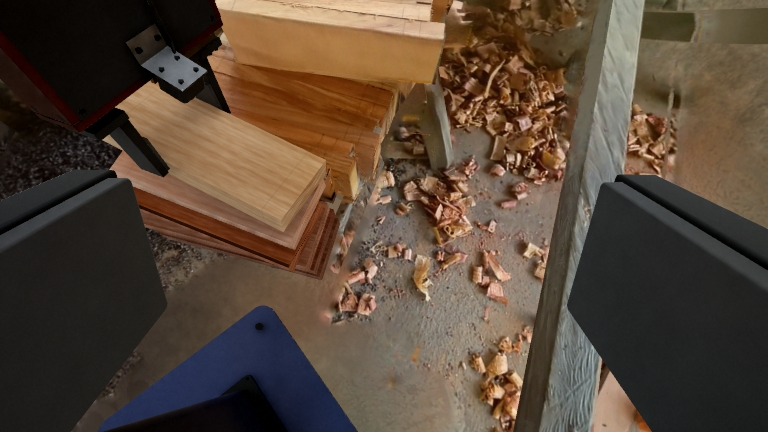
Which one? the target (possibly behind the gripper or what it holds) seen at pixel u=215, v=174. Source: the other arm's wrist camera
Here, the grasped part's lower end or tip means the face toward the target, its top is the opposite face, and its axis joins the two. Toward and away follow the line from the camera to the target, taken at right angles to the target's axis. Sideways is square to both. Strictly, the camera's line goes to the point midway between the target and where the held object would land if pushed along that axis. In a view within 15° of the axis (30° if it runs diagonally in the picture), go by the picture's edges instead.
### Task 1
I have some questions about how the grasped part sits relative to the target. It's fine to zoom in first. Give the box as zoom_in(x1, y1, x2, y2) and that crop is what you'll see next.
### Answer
zoom_in(10, 20, 400, 410)
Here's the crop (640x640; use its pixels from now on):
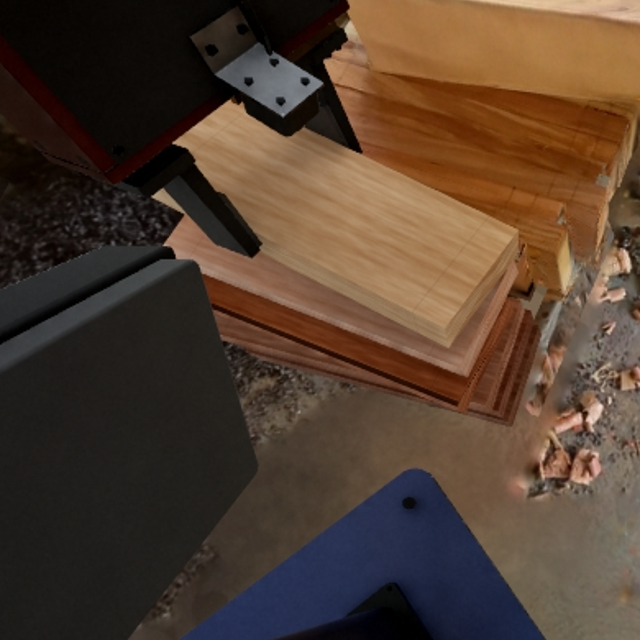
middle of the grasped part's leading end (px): (337, 224)
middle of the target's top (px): (337, 253)
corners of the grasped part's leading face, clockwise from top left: (147, 195), (242, 119), (518, 253), (448, 348)
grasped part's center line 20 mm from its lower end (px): (328, 201)
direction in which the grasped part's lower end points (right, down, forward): [-0.15, 0.50, 0.85]
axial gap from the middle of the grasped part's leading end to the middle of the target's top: 15.2 mm
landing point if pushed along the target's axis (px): (347, 236)
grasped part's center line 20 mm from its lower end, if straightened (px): (322, 207)
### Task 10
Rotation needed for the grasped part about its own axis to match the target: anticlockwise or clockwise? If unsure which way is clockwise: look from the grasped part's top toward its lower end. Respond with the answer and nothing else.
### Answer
anticlockwise
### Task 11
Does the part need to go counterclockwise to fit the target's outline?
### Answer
Yes
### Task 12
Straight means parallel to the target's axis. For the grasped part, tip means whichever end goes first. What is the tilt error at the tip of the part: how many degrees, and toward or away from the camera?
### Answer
2.8° toward the camera
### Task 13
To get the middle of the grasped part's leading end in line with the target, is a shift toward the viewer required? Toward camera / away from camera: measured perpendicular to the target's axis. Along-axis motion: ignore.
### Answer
yes
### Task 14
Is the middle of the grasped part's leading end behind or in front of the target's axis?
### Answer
behind
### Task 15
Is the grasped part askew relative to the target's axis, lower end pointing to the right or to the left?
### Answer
left
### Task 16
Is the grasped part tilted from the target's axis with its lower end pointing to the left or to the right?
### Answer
left
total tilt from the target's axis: 13.3°
